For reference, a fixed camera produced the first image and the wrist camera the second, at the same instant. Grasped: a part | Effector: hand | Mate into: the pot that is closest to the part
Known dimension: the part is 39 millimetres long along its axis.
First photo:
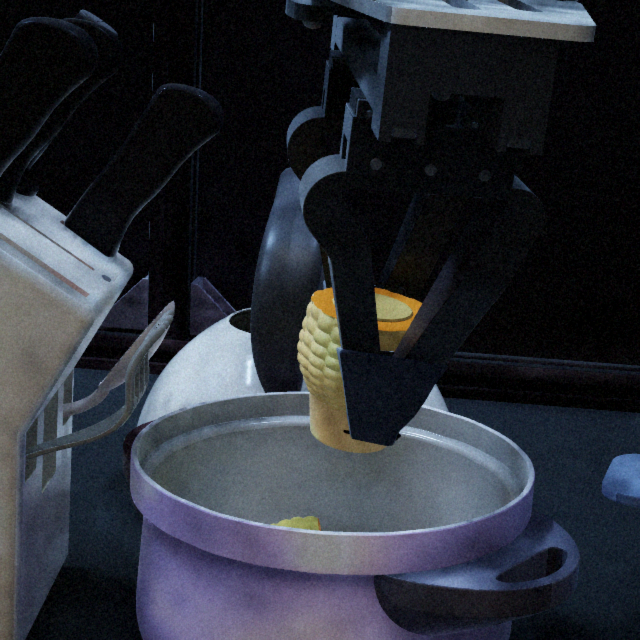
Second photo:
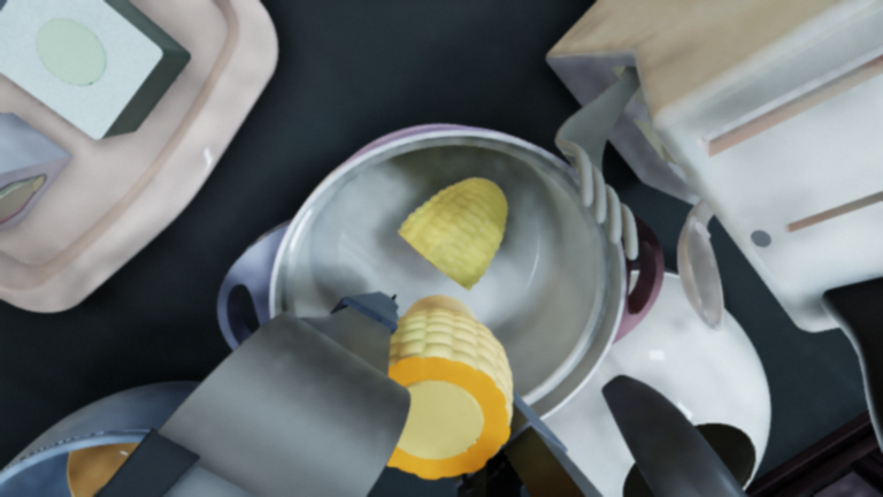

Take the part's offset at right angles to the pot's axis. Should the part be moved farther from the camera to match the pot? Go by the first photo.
Yes
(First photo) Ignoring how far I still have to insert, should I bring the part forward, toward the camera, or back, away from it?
I should bring it back.
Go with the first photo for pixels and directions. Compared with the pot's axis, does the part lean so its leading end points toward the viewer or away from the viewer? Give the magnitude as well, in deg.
6.4 degrees away
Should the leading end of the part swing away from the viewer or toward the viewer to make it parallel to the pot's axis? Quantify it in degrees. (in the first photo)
6.4 degrees toward
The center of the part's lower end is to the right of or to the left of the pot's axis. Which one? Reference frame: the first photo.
Right
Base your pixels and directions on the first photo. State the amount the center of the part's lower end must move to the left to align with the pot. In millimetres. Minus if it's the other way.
4
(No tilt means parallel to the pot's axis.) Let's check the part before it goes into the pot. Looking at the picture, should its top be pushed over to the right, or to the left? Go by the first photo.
Left
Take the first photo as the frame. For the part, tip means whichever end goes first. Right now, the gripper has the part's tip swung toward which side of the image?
Left
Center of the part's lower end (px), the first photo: [349, 435]
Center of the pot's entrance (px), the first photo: [332, 456]
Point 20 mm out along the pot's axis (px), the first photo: [336, 387]
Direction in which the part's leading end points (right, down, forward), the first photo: [-0.16, 0.93, 0.34]
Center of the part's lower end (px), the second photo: [439, 327]
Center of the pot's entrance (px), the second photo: [454, 312]
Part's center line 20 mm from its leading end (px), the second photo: [437, 369]
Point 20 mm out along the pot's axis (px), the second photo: [466, 349]
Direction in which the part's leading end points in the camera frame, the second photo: [0.03, -0.37, 0.93]
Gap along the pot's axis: 8 mm
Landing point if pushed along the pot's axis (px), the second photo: [436, 314]
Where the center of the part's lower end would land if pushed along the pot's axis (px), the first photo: [348, 461]
